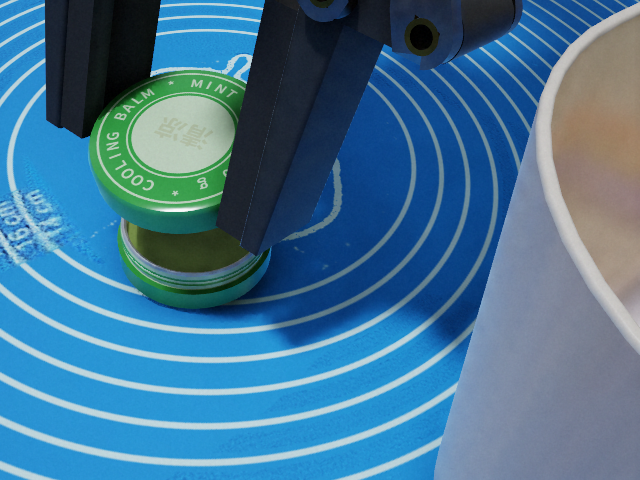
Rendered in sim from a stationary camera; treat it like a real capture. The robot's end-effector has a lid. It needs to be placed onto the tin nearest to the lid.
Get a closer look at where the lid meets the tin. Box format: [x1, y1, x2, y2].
[40, 70, 360, 390]
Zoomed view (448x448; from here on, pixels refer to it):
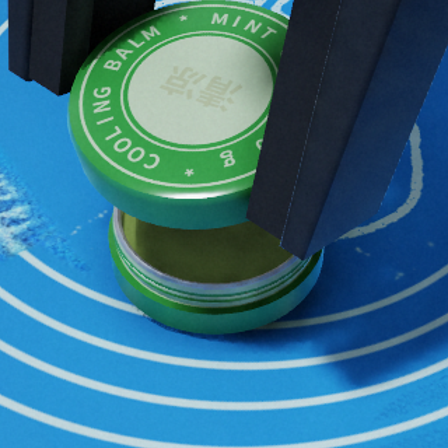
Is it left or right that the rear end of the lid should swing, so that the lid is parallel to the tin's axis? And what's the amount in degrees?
right, 7°
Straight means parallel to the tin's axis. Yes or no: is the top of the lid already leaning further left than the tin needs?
yes
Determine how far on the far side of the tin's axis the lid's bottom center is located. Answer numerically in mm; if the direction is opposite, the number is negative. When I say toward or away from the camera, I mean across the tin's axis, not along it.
-5
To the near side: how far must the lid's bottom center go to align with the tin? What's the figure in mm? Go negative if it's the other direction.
-5
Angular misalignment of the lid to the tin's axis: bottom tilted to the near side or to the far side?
far side
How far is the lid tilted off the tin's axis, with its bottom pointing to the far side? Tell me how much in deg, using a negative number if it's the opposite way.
+7
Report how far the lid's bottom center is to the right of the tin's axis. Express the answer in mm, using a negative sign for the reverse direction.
-1
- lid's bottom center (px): (208,122)
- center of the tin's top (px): (217,208)
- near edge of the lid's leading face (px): (213,229)
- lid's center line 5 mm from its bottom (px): (204,103)
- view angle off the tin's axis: 42°
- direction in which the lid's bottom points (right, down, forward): [0.00, 0.55, 0.83]
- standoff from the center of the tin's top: 28 mm
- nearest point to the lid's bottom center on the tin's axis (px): (214,102)
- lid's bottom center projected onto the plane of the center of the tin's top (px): (212,227)
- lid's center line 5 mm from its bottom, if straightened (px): (207,101)
